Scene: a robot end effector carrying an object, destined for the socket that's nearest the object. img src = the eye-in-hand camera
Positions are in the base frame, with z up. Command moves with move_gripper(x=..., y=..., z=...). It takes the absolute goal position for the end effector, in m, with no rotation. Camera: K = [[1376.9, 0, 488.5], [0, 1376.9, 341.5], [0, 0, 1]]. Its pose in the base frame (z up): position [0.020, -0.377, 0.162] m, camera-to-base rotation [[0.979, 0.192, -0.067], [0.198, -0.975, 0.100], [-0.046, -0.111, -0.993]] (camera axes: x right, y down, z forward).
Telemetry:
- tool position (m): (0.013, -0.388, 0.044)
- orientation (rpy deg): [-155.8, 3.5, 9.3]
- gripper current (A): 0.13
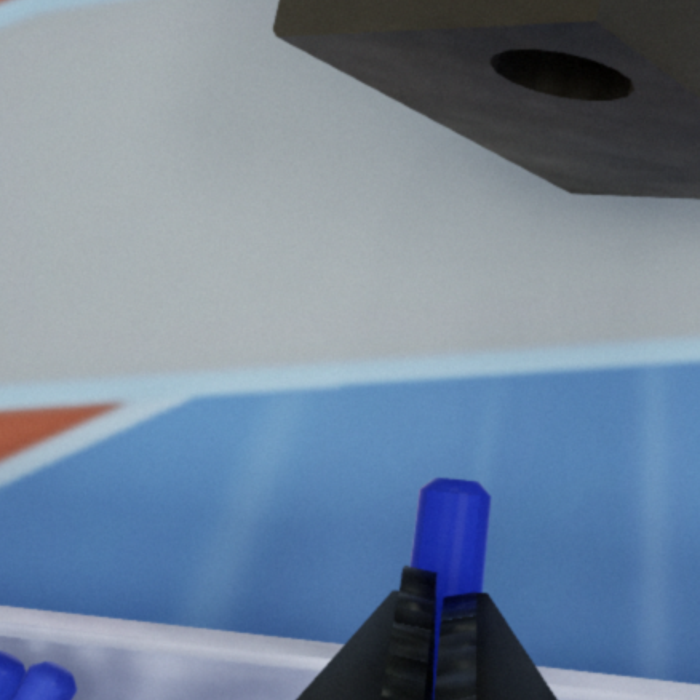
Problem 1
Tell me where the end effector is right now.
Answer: (0.013, -0.388, 0.044)

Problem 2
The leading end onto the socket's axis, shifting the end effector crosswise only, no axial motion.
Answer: move_gripper(x=0.015, y=-0.388, z=0.042)

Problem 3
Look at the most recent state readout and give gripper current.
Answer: 0.13 A
